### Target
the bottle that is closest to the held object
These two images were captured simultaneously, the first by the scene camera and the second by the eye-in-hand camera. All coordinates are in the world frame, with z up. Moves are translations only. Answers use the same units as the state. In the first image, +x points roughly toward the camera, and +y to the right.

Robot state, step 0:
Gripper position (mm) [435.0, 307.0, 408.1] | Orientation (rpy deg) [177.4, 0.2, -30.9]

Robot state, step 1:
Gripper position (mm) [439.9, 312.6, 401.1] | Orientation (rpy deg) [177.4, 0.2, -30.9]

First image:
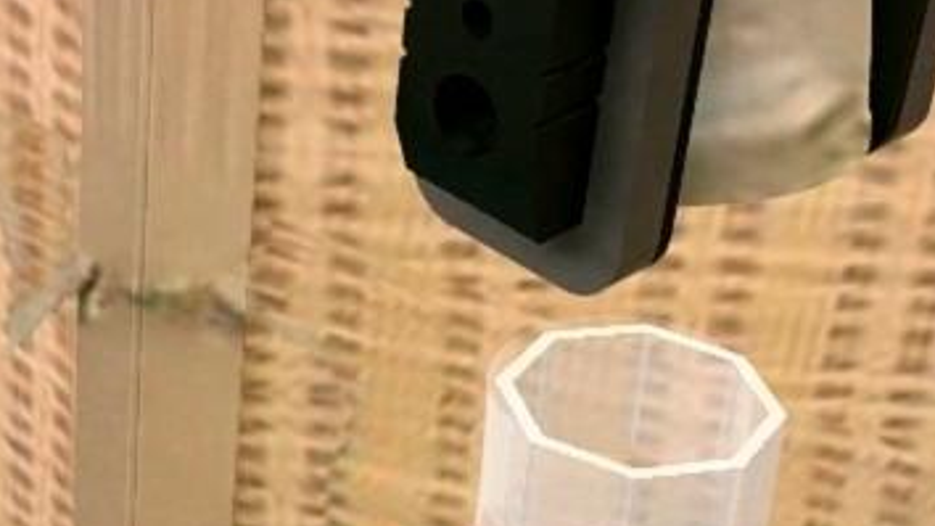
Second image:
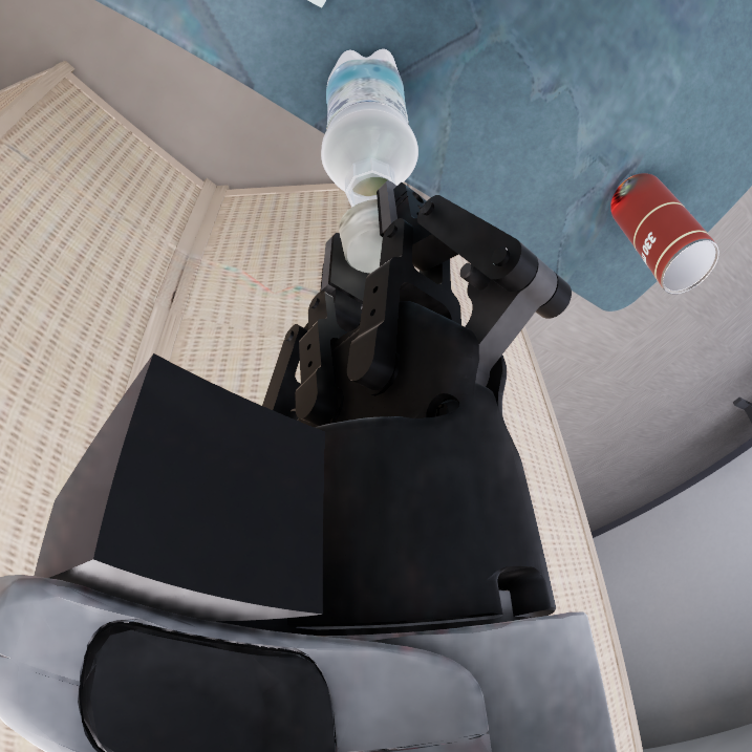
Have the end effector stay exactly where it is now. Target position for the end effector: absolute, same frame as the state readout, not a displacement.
[439.9, 312.6, 401.1]
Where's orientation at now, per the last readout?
[177.4, 0.2, -30.9]
